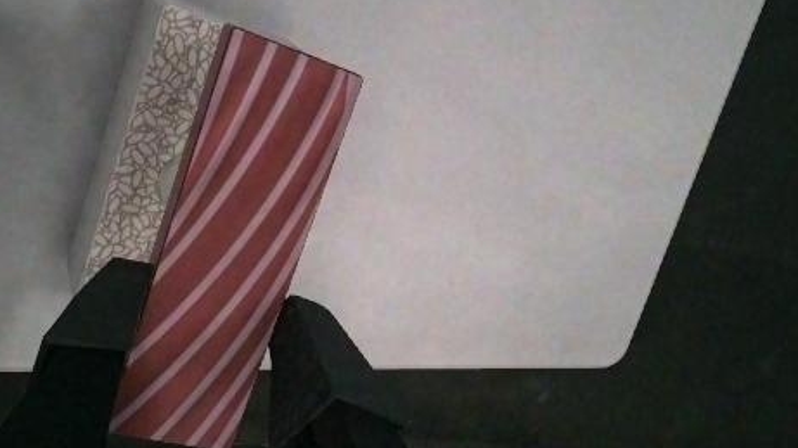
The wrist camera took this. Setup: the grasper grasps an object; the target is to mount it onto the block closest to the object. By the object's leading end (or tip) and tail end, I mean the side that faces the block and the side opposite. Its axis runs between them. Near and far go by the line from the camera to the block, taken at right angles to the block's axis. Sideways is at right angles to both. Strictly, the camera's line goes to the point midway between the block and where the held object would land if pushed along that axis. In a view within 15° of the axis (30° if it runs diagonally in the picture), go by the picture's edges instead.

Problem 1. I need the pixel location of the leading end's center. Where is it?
x=223, y=240

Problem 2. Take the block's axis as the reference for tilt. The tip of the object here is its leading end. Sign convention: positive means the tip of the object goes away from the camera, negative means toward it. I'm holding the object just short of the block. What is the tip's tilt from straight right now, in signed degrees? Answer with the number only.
9

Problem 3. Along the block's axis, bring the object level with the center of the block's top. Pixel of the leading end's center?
x=189, y=180

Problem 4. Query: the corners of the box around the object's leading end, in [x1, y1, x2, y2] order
[102, 20, 350, 429]

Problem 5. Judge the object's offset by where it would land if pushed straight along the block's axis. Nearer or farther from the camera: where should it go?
farther

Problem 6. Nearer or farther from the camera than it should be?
nearer

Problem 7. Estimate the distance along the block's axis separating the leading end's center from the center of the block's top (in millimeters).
32

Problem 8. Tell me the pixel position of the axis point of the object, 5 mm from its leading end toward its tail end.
x=228, y=249

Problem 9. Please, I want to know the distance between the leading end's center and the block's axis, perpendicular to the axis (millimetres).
2
